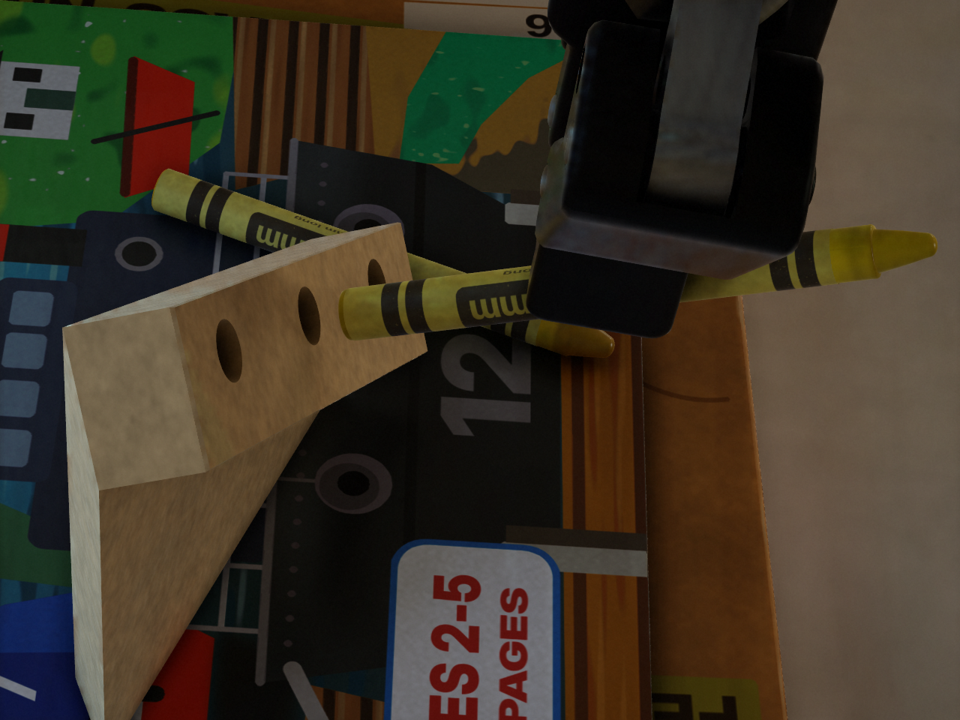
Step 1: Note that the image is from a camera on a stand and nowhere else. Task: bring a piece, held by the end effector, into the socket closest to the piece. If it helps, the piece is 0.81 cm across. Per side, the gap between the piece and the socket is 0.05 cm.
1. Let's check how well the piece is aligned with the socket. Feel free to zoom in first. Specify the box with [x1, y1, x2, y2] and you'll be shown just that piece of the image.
[260, 150, 550, 440]
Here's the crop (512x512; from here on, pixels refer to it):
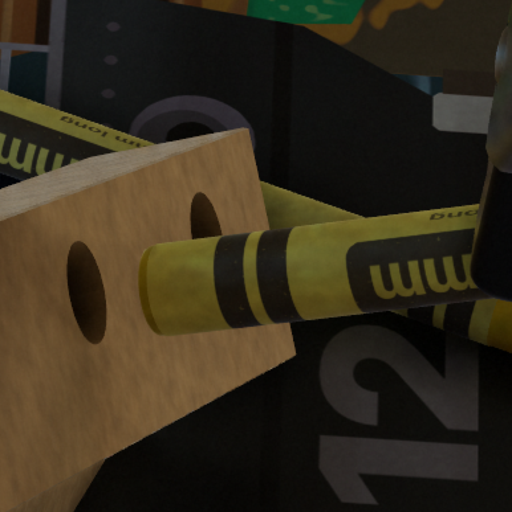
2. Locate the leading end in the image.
[153, 291]
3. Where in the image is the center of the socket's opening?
[86, 292]
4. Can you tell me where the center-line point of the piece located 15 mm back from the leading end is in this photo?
[315, 271]
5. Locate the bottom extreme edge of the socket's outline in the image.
[96, 344]
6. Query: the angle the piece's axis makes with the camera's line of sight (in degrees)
70
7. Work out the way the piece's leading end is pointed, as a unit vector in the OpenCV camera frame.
[-0.95, 0.11, 0.31]
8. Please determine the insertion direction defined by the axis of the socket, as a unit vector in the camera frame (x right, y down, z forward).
[-0.94, 0.17, 0.28]
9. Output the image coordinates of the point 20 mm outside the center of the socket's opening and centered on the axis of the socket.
[302, 252]
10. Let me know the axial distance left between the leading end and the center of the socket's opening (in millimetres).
6.0
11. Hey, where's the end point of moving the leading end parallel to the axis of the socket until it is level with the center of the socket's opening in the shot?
[89, 303]
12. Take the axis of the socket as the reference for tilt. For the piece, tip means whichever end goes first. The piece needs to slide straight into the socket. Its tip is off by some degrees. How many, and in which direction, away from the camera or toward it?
2 degrees, away from the camera.
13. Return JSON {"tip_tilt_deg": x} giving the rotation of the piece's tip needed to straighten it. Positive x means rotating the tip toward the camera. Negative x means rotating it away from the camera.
{"tip_tilt_deg": 2}
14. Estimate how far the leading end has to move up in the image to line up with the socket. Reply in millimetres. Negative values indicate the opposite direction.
0.9
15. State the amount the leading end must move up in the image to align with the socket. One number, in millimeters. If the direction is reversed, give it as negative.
0.9
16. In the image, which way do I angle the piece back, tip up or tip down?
Tip down
